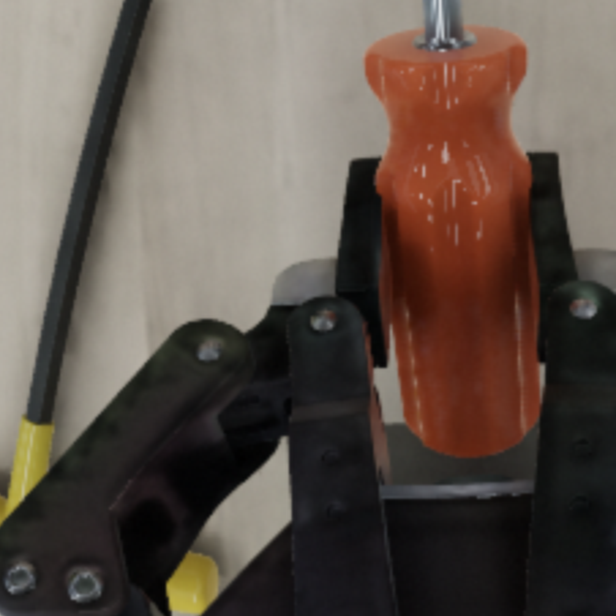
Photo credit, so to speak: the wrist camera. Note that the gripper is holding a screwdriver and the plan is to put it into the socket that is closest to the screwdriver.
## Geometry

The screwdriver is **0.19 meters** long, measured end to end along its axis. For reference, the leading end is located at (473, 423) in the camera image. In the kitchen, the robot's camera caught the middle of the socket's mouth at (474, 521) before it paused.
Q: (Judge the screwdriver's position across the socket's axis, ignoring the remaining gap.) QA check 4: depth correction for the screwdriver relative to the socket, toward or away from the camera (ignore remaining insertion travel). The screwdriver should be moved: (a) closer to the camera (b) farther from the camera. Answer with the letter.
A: a
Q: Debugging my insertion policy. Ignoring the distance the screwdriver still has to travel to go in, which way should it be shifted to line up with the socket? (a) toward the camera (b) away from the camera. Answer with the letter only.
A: a
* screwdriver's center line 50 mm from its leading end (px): (457, 220)
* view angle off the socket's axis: 45 degrees
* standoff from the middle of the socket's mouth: 10.8 mm
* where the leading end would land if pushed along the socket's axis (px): (477, 459)
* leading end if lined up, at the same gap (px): (470, 484)
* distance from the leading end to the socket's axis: 20.1 mm
